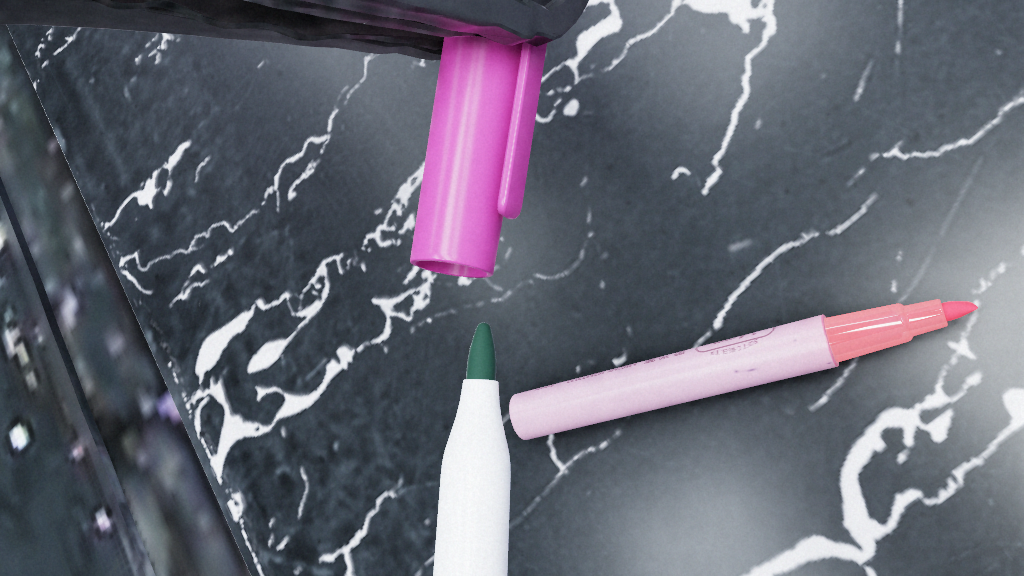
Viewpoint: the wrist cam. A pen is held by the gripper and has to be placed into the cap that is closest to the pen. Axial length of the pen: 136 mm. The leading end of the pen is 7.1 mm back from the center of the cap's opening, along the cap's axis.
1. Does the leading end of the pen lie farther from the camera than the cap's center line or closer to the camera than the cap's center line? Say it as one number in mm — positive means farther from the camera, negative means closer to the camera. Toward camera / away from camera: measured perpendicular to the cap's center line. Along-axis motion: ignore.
-9.1

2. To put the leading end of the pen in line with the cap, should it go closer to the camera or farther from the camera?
Farther

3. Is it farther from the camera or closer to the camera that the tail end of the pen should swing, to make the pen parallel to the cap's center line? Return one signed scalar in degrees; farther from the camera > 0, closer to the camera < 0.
1

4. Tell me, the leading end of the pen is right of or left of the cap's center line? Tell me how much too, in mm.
4.9 mm right

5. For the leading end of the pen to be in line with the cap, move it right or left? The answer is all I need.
Left

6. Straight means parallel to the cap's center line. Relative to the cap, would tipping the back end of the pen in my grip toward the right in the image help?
No

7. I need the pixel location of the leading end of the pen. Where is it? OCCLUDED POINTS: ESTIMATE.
(484, 322)

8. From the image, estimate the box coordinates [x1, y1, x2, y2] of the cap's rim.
[415, 260, 487, 276]

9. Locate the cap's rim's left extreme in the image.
(415, 263)

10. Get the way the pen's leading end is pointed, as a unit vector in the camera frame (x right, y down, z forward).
[0.05, -0.99, 0.16]

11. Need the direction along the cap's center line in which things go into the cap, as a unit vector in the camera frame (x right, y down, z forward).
[0.15, -0.98, 0.14]

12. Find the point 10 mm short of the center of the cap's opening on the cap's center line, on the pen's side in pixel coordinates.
(439, 346)

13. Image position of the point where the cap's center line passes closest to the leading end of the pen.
(442, 323)

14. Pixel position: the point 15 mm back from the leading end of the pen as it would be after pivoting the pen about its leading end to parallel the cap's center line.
(464, 450)

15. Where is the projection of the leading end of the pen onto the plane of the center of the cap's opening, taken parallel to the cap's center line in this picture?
(493, 263)
